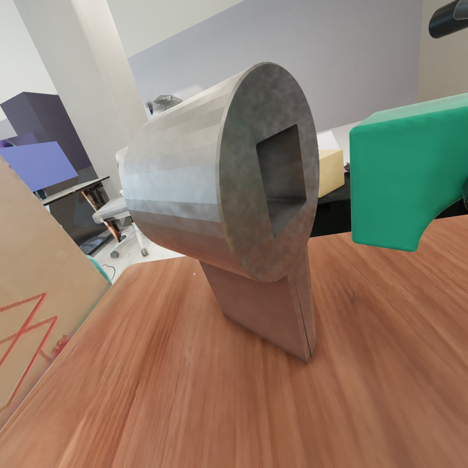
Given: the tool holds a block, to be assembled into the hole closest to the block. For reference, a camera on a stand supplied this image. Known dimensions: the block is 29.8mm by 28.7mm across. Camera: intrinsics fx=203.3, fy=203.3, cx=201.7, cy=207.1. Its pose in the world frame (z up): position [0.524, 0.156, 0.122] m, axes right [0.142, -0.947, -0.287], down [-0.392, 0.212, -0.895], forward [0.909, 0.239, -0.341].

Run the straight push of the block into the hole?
No. Twist the block 2° anticlockwise, as seen from its back end. Then push it straight in.

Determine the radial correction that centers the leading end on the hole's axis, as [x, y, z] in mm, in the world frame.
[0.1, -0.1, -0.2]

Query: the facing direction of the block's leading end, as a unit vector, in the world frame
[0.59, 0.80, 0.01]

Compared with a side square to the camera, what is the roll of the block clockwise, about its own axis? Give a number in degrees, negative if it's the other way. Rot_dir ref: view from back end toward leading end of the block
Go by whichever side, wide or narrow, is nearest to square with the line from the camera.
-17

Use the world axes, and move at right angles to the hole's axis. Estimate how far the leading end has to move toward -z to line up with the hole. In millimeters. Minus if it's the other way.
0.2

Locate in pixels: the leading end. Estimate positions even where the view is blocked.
[361, 174]

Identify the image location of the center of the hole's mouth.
[286, 178]

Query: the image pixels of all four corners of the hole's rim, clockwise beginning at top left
[255, 144], [297, 123], [306, 200], [274, 240]

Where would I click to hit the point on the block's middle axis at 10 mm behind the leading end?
[412, 172]

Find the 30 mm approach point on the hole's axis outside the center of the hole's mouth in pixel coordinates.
[401, 172]

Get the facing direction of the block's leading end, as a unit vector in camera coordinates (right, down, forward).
[-0.68, -0.07, 0.73]

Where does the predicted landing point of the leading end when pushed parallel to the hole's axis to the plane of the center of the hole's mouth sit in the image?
[286, 178]

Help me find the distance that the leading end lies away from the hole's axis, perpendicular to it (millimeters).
0.2
